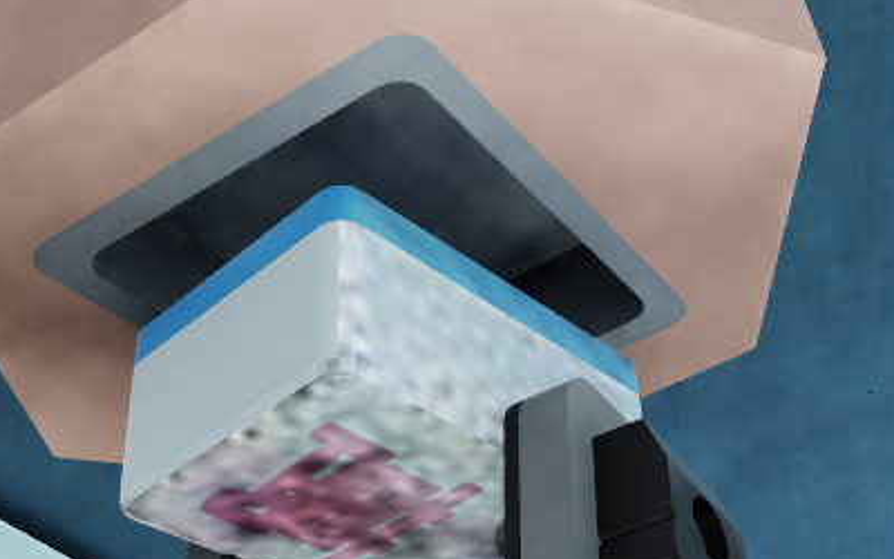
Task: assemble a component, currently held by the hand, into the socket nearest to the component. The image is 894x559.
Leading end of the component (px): (394, 346)
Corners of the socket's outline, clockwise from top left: (76, 263), (404, 70), (657, 309), (378, 438)
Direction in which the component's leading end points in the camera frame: [-0.04, -0.83, 0.56]
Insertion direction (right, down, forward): [-0.15, -0.85, 0.51]
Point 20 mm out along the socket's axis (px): (415, 458)
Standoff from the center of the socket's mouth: 4.1 mm
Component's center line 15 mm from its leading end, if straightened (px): (413, 473)
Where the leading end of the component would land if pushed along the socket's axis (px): (389, 313)
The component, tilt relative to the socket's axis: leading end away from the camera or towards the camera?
Away
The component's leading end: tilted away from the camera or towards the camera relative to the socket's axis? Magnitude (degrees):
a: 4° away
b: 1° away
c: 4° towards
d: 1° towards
a
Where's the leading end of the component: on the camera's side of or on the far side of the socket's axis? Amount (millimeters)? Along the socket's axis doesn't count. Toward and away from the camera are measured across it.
4.6 mm to the far side
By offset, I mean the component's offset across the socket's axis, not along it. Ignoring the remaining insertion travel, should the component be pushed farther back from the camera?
No.
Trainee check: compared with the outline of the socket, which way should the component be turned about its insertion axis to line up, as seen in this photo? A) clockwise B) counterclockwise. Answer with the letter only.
A
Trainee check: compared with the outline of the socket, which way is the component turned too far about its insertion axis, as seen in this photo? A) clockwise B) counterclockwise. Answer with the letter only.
B
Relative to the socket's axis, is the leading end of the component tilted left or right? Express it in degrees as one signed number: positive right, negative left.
+6
